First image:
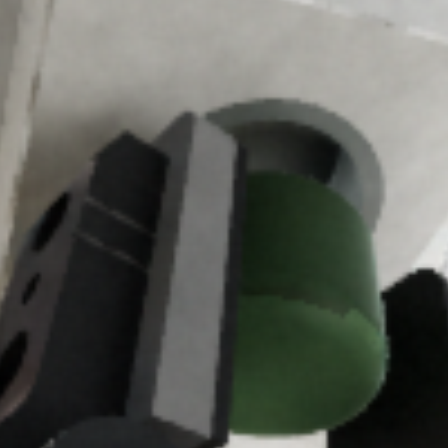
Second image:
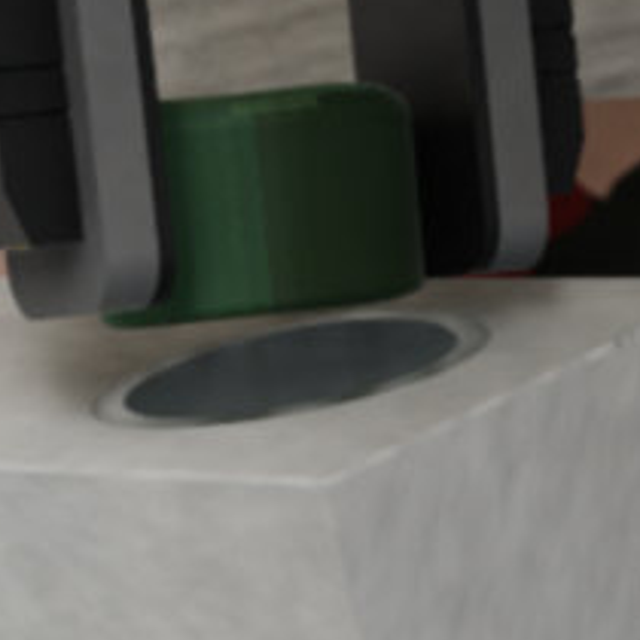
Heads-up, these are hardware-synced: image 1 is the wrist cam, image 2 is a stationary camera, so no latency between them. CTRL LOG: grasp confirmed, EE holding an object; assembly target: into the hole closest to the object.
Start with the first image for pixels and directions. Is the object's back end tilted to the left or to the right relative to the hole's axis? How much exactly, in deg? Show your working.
Leading end at (260, 253)
20 mm back along its center line: (257, 385)
If it were straight, that would be at (294, 382)
The difference has a component of 37.1 px to the left
At about 8.92 px/mm, that's 37.1 / 8.92 = 4.2 mm
Its back end leans asin(4.2 / 20) = 12° that way, so its leading end points to the right
Final answer: 12° left
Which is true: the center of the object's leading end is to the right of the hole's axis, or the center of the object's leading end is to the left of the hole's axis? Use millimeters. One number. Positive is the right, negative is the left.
-0.5
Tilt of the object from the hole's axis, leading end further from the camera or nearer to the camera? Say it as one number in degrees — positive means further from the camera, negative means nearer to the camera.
3
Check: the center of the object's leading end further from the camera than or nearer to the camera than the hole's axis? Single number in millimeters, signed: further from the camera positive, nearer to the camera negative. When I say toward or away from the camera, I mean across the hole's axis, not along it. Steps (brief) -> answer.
The first image: leading end at (260, 253), hole at (254, 217)
The second image: leading end at (266, 313), hole at (292, 366)
Let g be the gap along the axis, d the offset away from the first image's camera, and s the offset to the right in the first image
s ≈ -0.5 mm
In the first image it looks 4.7 mm out along the axis: 0.72 g + 0.69 d = 4.7
In the second image it looks -1.3 mm across the axis (right is positive): -0.97 d - 0.26 s = -1.3
Solving: g = 5.1 mm, d = 1.5 mm
Final answer: 1.5
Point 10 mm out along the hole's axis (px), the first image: (269, 273)
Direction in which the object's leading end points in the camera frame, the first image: [-0.05, -0.76, 0.65]
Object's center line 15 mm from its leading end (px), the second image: (249, 149)
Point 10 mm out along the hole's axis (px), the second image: (270, 261)
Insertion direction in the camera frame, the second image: [0.20, 0.97, 0.17]
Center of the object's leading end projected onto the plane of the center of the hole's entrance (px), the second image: (277, 367)
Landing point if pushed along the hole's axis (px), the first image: (252, 225)
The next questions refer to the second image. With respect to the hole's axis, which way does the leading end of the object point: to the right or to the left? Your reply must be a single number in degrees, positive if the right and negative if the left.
-6
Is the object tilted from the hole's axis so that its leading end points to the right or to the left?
Left
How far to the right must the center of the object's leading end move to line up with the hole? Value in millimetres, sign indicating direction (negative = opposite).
1.3
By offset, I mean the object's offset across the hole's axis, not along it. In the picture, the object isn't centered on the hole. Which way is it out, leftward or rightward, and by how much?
Leftward, 1.3 mm
